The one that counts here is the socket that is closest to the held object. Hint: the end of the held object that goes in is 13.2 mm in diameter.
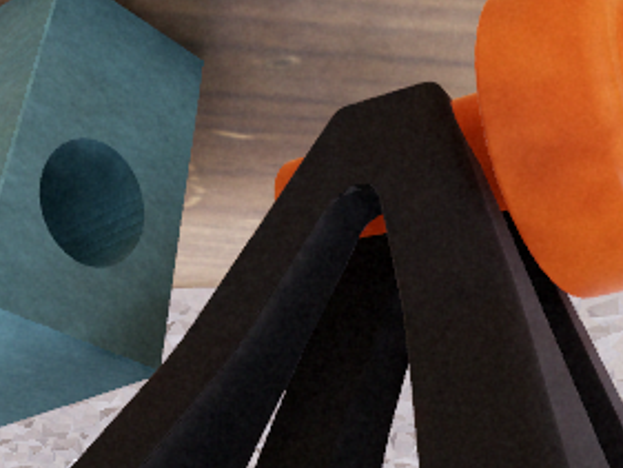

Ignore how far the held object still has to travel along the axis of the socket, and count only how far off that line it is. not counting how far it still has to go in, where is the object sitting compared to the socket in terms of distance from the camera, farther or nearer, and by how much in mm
farther, 1.1 mm
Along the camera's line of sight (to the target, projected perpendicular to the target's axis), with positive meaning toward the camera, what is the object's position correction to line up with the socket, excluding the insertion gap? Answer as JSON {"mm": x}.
{"mm": 1.1}
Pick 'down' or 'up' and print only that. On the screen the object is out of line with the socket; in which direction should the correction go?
up
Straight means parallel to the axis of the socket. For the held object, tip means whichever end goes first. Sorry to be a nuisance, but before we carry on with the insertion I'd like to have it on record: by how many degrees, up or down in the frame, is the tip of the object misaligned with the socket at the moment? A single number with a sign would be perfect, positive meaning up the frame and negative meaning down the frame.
+6°
